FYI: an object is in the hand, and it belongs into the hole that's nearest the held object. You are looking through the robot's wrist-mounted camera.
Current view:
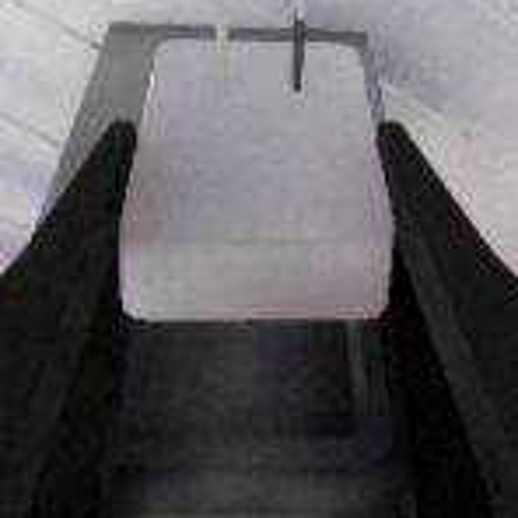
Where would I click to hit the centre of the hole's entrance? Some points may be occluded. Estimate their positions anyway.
[238, 287]
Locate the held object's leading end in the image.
[256, 194]
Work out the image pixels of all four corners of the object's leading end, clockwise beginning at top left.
[159, 101], [352, 104], [391, 322], [117, 322]
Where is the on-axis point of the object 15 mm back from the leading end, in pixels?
[258, 120]
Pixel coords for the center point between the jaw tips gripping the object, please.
[257, 145]
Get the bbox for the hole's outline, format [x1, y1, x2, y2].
[87, 179, 371, 437]
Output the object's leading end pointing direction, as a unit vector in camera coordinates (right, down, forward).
[-0.06, 0.86, 0.51]
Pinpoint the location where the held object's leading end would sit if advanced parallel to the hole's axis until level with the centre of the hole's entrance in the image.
[252, 278]
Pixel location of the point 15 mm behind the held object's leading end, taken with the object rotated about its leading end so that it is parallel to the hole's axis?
[259, 120]
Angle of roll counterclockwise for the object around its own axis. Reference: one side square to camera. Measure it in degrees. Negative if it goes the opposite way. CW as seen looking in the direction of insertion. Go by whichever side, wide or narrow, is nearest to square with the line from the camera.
1
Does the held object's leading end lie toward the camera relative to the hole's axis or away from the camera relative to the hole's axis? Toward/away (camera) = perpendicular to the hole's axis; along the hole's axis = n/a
Away
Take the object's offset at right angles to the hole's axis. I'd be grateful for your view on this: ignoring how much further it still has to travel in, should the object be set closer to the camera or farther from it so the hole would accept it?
closer
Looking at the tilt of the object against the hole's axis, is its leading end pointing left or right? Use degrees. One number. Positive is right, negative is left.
1
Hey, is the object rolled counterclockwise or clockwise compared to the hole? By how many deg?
1 degree counterclockwise
